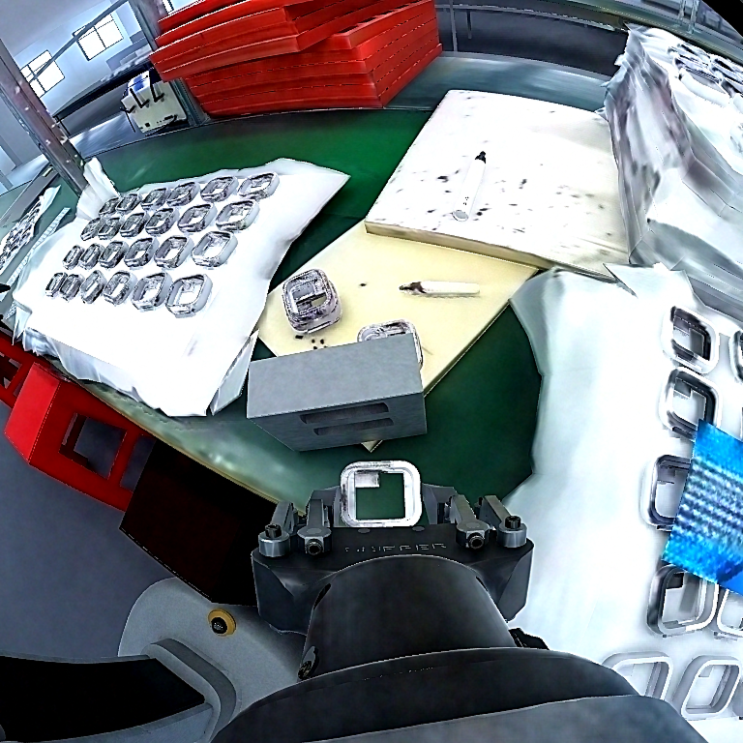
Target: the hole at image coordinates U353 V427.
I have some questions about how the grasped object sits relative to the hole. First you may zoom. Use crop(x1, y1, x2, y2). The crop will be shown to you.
crop(200, 330, 440, 570)
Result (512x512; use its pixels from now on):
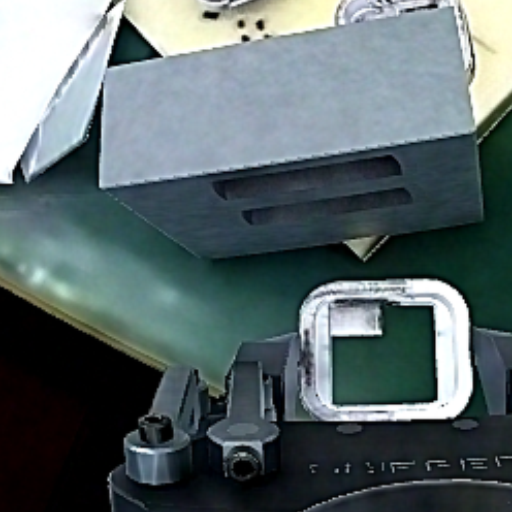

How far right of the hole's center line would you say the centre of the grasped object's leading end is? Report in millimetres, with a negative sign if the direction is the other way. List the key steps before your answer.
Leading end at (382, 280), hole at (325, 207)
Gap along the axis ≈ 28.4 mm
Pushed straight in, it lands at (372, 190)
Its miss has a component of 48.2 px right
Scale that way ≈ 3.2 px/mm
Offset = 48.2 / 3.2 = 15.1 mm
=> 15.1

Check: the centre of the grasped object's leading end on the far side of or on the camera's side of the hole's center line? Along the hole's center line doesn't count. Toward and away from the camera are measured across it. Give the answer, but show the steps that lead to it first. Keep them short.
Leading end at (382, 280), hole at (325, 207)
Gap along the axis ≈ 28.4 mm
Pushed straight in, it lands at (372, 190)
Its miss has a component of 12.2 px towards the camera
Scale that way ≈ 1.03 px/mm
Offset = 12.2 / 1.03 = 11.8 mm
=> Camera's side

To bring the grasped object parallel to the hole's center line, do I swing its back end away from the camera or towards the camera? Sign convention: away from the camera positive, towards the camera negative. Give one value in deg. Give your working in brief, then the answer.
If it were straight, the grasped object would be seen about 77° from end-on
It's seen about 79° from end-on
Its back end leans 79 - 77 = 2° away from the camera, so its leading end points towards the camera
=> -2

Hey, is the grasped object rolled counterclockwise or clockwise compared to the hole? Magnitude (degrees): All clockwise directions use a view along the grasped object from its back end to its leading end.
11° clockwise

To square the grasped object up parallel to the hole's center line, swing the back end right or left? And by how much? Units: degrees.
4° right

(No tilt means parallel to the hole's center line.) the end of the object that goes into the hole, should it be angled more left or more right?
left

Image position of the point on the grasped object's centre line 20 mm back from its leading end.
(384, 347)

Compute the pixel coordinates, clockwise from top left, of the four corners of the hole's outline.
(235, 211), (408, 186), (414, 202), (251, 226)

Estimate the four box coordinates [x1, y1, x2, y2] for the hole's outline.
[235, 186, 414, 226]

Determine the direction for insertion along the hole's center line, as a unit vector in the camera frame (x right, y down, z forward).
[-0.10, -0.89, 0.45]

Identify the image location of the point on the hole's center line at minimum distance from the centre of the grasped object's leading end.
(333, 294)

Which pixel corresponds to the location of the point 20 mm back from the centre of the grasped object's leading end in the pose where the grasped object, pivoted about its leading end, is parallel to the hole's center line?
(390, 347)

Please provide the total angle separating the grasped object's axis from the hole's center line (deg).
5
